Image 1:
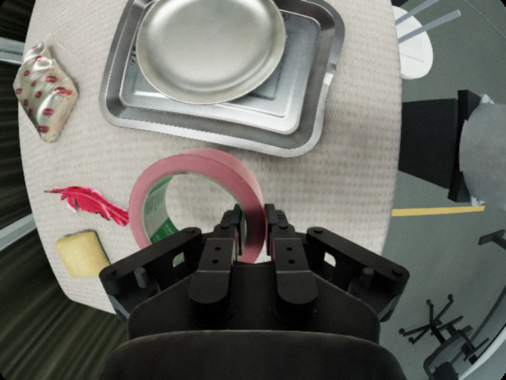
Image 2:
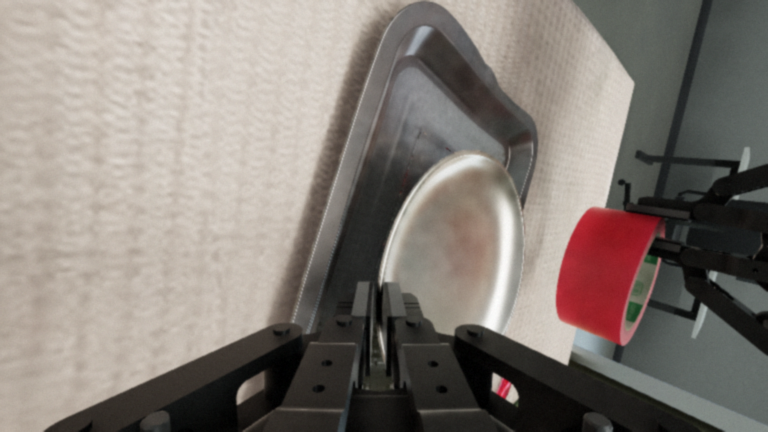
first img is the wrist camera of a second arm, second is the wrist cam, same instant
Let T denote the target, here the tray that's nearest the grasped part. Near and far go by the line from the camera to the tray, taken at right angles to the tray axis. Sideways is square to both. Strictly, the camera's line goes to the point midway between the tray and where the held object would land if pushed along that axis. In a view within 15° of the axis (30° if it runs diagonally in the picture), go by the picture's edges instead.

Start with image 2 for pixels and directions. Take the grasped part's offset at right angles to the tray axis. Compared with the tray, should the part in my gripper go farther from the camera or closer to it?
It should go farther from the camera.
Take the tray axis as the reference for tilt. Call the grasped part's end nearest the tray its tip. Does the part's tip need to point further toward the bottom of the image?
No
